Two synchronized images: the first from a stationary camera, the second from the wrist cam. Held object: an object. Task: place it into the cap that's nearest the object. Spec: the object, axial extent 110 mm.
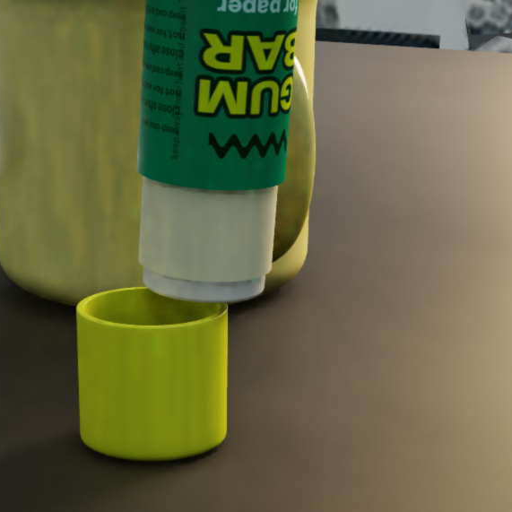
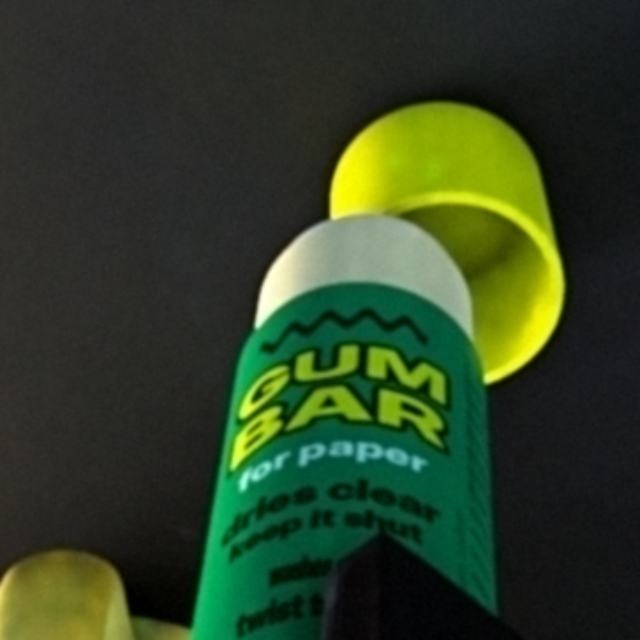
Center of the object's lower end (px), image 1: (203, 286)
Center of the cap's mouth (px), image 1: (152, 306)
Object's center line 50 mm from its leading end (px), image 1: (219, 40)
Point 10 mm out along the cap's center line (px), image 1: (151, 258)
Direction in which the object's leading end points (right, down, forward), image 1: [-0.07, 0.95, 0.31]
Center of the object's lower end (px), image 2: (366, 296)
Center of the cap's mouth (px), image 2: (447, 295)
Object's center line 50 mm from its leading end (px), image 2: (352, 520)
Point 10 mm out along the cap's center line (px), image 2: (451, 335)
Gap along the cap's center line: 3.2 mm
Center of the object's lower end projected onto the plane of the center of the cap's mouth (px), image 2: (366, 283)
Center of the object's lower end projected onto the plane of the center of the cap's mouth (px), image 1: (203, 301)

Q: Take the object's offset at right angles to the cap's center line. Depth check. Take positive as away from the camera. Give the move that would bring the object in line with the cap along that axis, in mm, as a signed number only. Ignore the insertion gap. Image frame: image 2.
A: +2.7

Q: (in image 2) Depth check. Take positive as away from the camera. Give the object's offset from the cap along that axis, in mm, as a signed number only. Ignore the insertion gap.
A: -2.7

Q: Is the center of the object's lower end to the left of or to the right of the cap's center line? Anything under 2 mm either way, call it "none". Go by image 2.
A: Left

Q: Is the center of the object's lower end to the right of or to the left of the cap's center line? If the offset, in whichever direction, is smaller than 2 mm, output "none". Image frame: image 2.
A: Left

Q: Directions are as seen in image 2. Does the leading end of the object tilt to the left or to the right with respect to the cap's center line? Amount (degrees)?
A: Right, 3°

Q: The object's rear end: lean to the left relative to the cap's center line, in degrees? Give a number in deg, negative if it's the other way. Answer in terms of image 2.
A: 3

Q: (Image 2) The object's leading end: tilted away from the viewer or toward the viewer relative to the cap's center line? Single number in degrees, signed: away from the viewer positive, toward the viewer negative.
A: 3

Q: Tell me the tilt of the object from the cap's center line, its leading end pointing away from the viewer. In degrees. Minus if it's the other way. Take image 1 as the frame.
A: 1
